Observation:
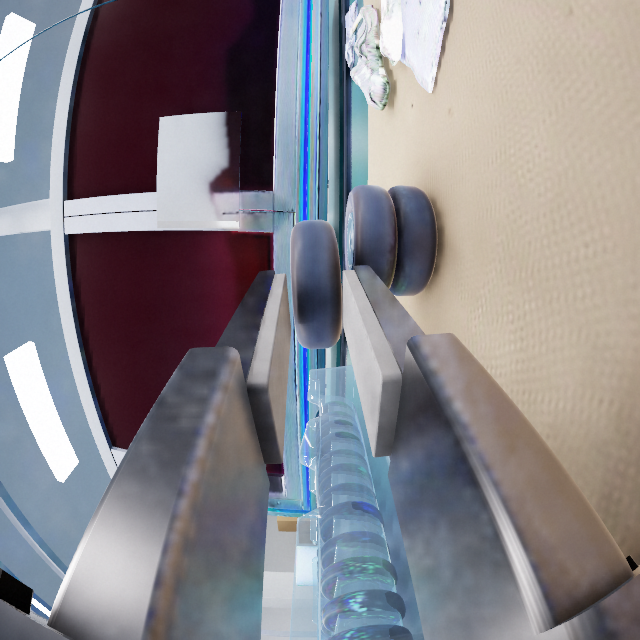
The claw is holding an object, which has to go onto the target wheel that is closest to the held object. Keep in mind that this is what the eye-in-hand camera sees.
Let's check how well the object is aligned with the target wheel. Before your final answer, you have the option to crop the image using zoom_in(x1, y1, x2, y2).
zoom_in(160, 90, 480, 410)
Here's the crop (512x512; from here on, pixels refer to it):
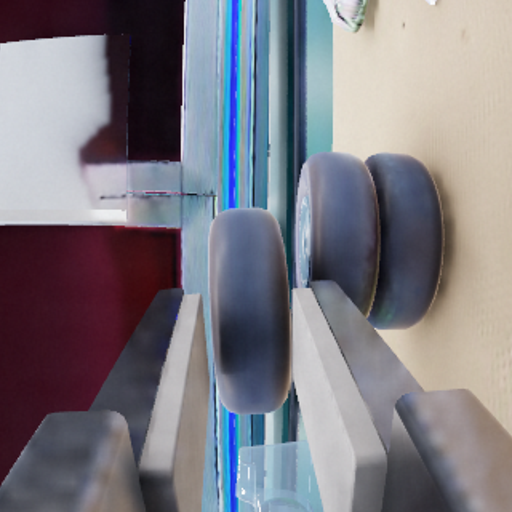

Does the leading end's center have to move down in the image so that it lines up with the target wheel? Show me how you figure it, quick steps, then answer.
Leading end at (282, 309), target wheel at (301, 241)
Gap along the axis ≈ 5.5 mm
Pushed straight on, it lands at (308, 309)
Its miss has a component of 68.0 px down in the image
Scale that way ≈ 4.41 px/mm
Offset = 68.0 / 4.41 = 15.4 mm
Answer: no

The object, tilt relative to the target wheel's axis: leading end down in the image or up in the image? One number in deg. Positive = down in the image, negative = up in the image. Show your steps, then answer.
Leading end at (282, 309)
10 mm back along its center line: (235, 312)
If it were straight, that would be at (235, 309)
The difference has a component of 2.4 px down in the image
At about 4.67 px/mm, that's 2.4 / 4.67 = 0.5 mm
Its tail end leans asin(0.5 / 10) = 3° that way, so its leading end points up in the image
Answer: -3
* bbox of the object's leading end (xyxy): [274, 214, 293, 404]
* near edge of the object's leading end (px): (293, 317)
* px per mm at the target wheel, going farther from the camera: 0.5
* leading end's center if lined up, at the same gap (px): (278, 241)
